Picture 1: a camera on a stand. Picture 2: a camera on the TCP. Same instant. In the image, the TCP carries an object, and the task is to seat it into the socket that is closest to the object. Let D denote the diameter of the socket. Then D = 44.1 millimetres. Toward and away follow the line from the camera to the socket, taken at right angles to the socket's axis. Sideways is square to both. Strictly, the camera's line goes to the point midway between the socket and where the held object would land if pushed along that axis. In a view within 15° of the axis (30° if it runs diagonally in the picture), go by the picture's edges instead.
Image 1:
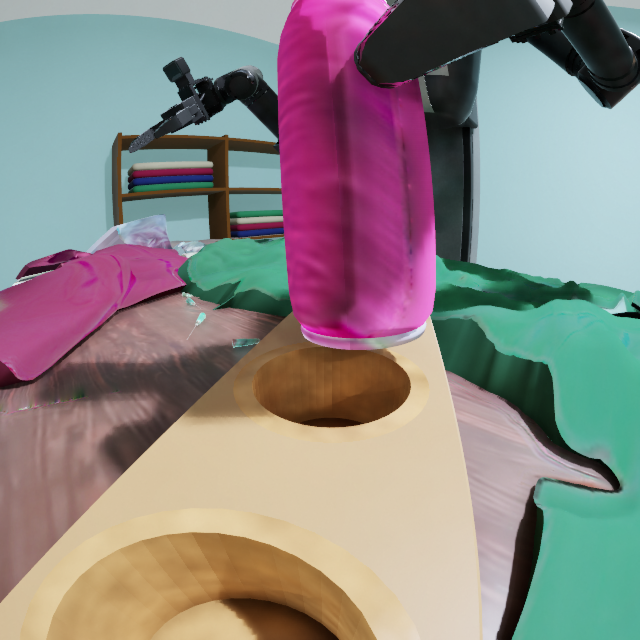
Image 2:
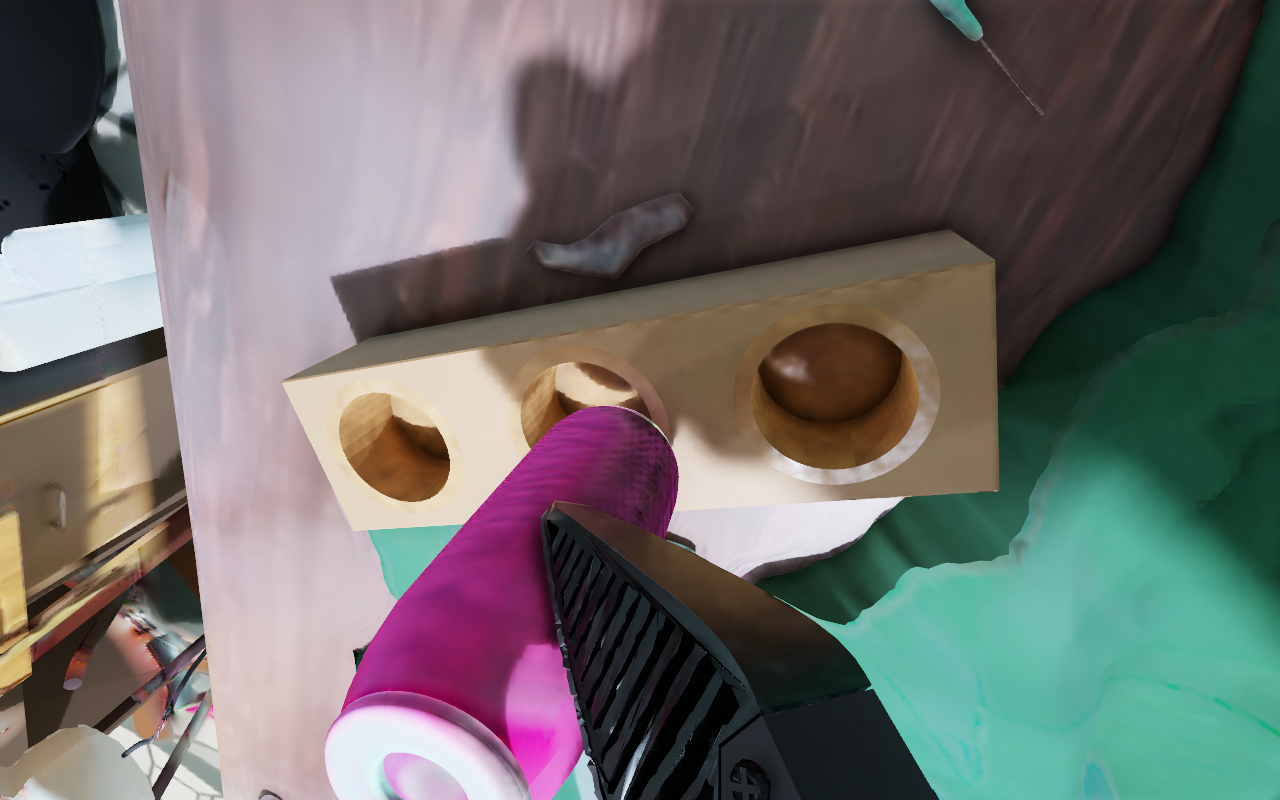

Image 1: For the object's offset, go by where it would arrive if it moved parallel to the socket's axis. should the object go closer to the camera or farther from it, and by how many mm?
closer to the camera, 10 mm
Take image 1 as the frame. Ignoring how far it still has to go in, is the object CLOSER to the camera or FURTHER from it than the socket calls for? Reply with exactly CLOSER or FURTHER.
FURTHER
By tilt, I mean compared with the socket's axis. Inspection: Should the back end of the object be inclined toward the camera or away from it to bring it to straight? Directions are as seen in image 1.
The back end should be inclined 3° toward the camera.
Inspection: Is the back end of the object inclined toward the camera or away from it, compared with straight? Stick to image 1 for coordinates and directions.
The back end is inclined 3° away from the camera.
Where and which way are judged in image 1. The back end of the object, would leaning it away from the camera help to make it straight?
No
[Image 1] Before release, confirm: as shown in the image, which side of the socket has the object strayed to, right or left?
Right
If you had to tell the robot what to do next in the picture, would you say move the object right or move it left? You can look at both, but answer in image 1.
I'd say move it left.
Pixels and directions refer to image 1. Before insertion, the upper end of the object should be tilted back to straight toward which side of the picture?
Right
